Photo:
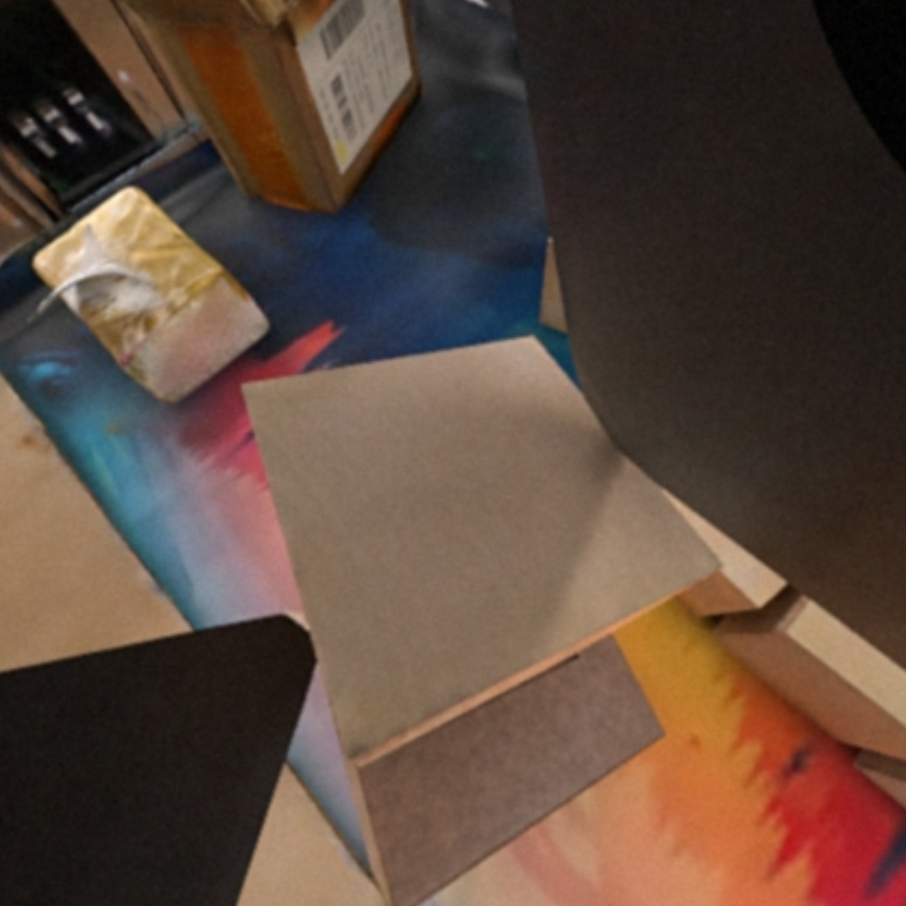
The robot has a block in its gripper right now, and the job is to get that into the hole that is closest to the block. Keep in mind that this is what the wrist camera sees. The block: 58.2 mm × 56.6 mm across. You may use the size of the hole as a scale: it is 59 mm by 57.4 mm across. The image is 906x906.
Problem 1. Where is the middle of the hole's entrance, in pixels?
x=461, y=599
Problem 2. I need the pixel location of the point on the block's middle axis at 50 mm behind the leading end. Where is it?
x=463, y=503
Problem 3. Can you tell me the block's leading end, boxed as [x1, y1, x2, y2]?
[293, 490, 570, 768]
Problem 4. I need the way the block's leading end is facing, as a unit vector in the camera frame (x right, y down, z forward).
[-0.16, 0.56, 0.81]
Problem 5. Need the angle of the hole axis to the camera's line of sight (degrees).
24°
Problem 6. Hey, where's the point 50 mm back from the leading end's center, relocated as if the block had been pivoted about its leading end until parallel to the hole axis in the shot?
x=498, y=522
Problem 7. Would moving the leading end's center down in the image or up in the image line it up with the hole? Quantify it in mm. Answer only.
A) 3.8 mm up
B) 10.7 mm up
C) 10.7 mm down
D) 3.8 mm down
A
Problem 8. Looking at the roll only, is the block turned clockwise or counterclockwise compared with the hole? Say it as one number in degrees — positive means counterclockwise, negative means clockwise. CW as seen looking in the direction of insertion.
1
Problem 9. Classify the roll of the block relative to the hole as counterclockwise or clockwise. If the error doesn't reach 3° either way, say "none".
none
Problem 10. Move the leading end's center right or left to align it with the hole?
right
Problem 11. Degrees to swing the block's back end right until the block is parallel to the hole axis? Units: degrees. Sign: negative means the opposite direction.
7
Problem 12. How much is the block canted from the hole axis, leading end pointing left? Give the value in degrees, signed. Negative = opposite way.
-7
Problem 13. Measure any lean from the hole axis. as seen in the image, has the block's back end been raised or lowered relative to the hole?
it's been raised.
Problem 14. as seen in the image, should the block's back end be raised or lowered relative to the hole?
it should be lowered.
